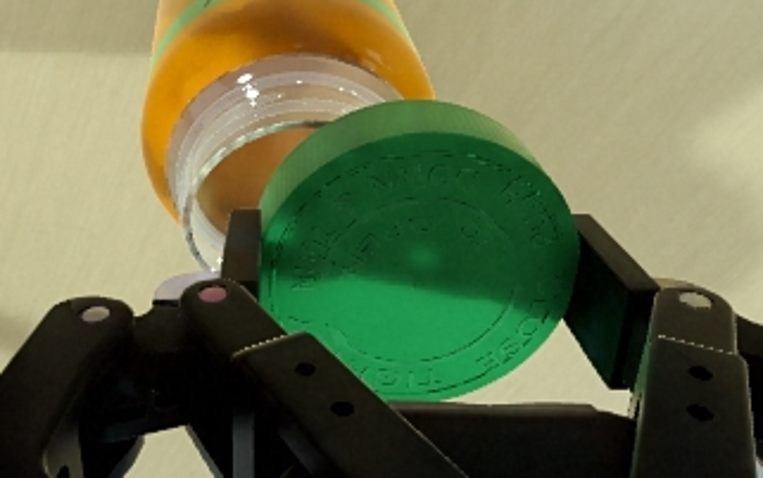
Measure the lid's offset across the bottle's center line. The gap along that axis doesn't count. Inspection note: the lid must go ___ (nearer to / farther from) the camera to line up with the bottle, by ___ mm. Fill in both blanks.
Farther from, 2 mm

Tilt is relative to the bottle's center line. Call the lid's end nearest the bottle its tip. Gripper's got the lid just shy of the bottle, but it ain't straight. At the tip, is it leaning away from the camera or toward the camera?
Away

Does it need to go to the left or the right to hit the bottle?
left
